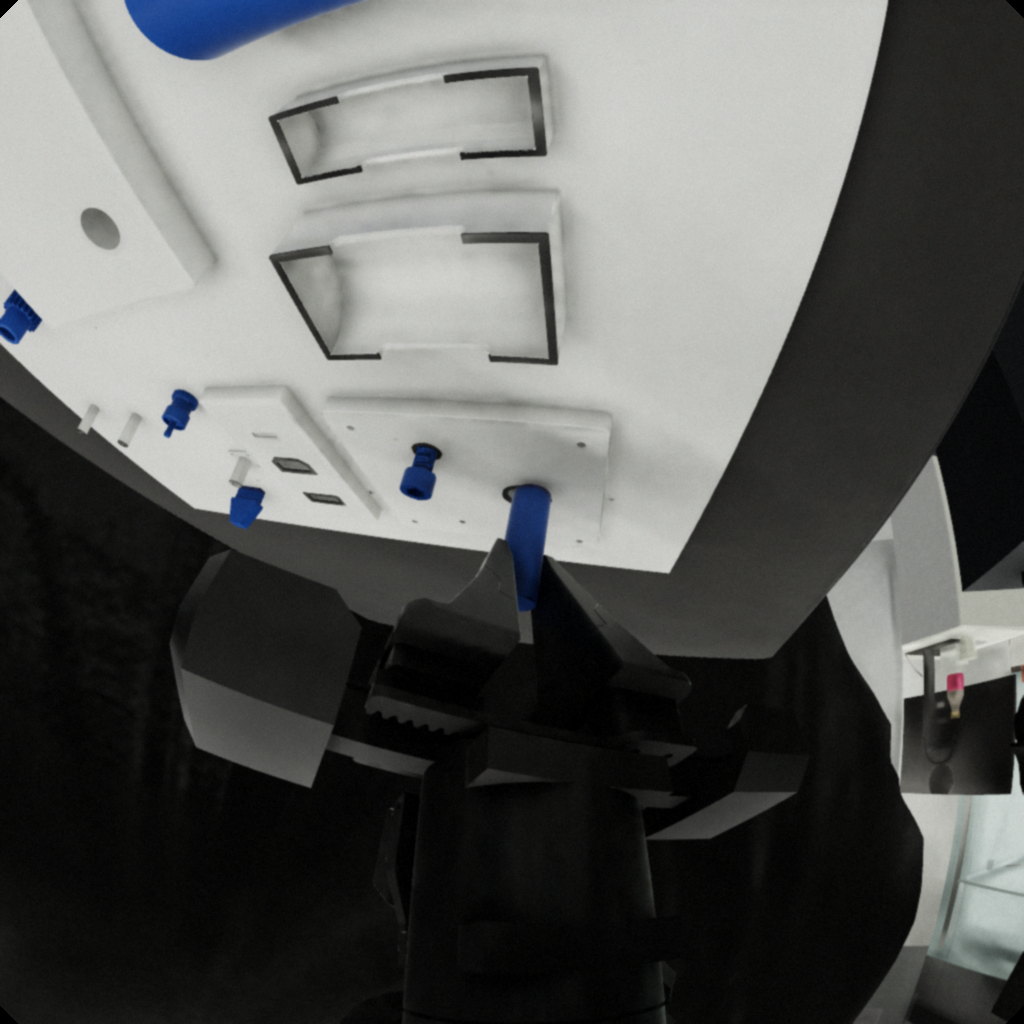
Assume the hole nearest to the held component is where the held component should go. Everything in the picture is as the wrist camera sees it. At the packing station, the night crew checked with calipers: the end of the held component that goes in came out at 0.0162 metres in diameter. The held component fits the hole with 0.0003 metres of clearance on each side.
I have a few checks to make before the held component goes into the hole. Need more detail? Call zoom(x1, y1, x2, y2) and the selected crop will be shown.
zoom(420, 420, 620, 620)
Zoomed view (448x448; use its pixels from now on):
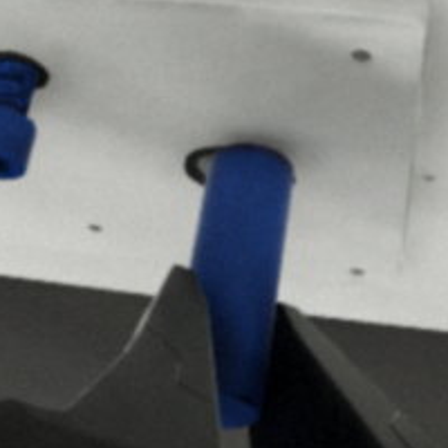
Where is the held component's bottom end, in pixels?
(252, 167)
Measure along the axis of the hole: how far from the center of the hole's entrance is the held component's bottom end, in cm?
0.23 cm
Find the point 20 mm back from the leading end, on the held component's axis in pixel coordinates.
(237, 257)
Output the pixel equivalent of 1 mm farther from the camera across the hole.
2.2
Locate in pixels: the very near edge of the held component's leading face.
(256, 141)
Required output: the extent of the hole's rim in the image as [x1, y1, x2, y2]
[196, 152, 282, 192]
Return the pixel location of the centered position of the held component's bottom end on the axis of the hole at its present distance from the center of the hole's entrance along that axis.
(237, 183)
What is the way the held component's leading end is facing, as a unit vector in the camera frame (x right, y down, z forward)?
[0.16, -0.82, 0.55]
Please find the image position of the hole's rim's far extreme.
(236, 191)
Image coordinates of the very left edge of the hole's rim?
(196, 165)
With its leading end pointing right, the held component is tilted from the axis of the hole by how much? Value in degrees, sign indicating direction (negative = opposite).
-0.4
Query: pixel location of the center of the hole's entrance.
(239, 173)
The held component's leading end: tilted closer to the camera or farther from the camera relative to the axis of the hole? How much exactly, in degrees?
9.4° farther
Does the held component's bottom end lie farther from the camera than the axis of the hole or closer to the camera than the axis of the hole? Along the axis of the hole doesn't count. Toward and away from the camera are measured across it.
Closer
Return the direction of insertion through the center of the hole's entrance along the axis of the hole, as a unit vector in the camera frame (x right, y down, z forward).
[0.17, -0.90, 0.40]
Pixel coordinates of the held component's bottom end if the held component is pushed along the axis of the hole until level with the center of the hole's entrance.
(253, 156)
